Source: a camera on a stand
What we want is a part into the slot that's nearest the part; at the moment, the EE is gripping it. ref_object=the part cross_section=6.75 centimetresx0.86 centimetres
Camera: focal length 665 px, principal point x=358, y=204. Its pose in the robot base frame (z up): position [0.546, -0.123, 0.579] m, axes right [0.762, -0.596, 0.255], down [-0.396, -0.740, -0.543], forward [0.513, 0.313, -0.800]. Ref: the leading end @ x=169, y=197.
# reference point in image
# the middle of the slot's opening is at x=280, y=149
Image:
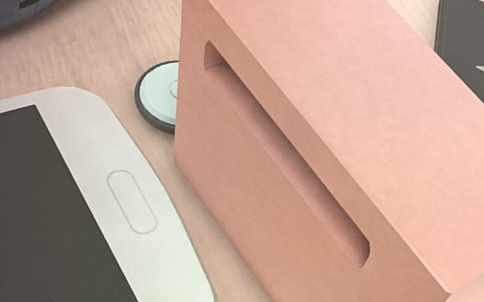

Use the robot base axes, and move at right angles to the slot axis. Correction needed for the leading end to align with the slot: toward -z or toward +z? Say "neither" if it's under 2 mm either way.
-z

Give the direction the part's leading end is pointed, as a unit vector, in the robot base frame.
[1.00, -0.05, -0.02]

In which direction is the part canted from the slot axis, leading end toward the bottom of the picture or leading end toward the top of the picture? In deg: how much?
3.2° down

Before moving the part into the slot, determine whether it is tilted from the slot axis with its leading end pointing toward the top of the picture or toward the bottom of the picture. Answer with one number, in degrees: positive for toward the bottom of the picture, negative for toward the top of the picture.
3.2

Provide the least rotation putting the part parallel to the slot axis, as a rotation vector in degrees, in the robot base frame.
[0, -1, 3]

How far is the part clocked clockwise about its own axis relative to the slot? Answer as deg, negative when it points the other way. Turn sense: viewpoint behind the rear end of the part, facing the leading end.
4.3

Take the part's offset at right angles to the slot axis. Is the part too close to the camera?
Yes.

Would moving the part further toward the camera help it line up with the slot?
No

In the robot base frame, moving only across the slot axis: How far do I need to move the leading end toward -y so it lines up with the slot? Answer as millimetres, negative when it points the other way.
-2.2

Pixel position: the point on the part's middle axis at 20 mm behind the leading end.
x=77, y=231

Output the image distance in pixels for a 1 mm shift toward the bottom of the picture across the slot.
4.1

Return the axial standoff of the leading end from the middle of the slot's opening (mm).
31.1

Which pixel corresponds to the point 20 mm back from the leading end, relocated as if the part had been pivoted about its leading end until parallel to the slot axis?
x=79, y=236

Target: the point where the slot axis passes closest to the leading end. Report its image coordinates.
x=164, y=198

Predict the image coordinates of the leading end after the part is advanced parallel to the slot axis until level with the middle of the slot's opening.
x=287, y=146
